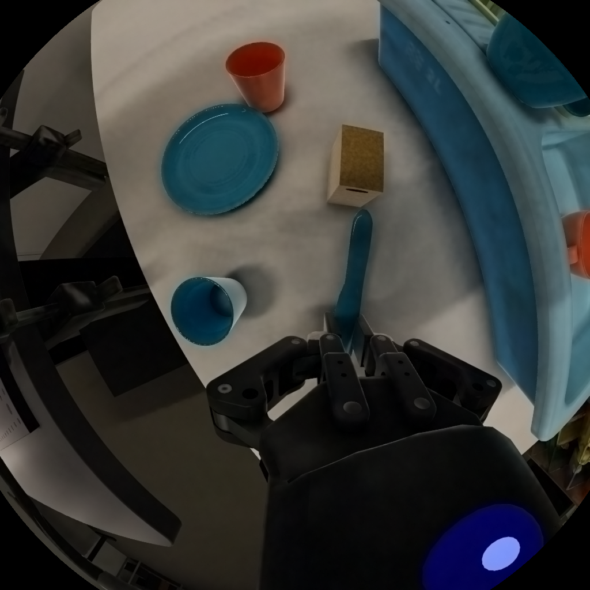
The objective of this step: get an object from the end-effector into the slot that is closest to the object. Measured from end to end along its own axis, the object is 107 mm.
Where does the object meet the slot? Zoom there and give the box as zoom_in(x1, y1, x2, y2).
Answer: zoom_in(280, 160, 410, 290)
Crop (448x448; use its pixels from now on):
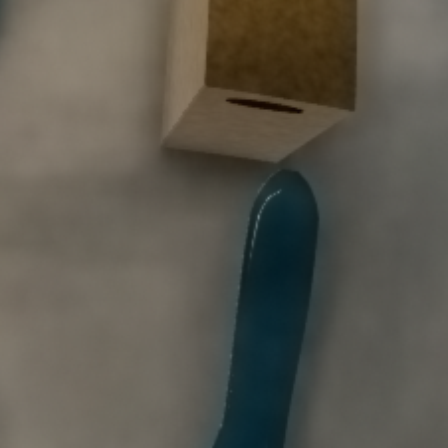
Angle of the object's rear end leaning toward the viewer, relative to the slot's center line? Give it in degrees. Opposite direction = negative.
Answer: -11
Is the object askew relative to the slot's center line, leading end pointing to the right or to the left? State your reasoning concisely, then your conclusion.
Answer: Leading end at (289, 170)
30 mm back along its center line: (269, 336)
If it were straight, that would be at (277, 339)
The difference has a component of 7.5 px to the left
At about 5.62 px/mm, that's 7.5 / 5.62 = 1.3 mm
Its rear end leans asin(1.3 / 30) = 2° that way, so its leading end points to the right
Answer: Right
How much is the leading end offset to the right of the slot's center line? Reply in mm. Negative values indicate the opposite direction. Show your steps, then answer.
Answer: Leading end at (289, 170), slot at (265, 105)
Gap along the axis ≈ 10.3 mm
Pushed straight in, it lands at (292, 114)
Its miss has a component of 28.0 px to the right
Scale that way ≈ 5.71 px/mm
Offset = 28.0 / 5.71 = 4.9 mm
Answer: +4.9
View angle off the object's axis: 88°
